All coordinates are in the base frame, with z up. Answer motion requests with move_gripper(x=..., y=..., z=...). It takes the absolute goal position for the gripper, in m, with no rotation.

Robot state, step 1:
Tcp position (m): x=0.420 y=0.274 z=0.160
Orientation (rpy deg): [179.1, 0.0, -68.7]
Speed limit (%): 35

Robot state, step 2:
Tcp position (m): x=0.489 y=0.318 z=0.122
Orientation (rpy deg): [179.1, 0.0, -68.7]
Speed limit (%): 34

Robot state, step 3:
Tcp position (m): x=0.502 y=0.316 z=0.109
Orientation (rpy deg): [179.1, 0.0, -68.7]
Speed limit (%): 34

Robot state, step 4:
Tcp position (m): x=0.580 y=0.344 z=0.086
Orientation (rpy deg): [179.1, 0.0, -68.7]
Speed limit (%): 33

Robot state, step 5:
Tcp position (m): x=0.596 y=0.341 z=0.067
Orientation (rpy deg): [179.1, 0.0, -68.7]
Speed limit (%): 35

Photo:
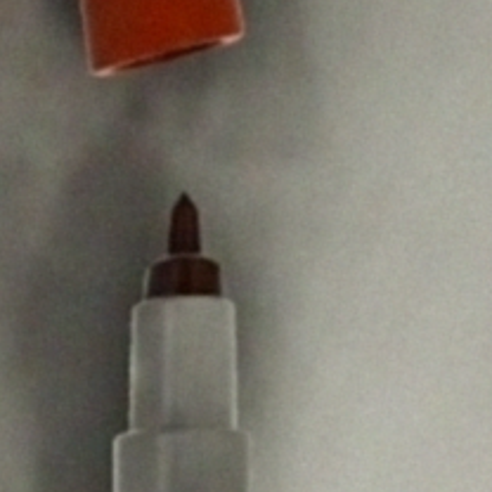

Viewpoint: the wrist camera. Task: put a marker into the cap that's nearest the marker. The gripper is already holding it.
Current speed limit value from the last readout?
35%
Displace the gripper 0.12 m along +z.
move_gripper(x=0.596, y=0.341, z=0.187)
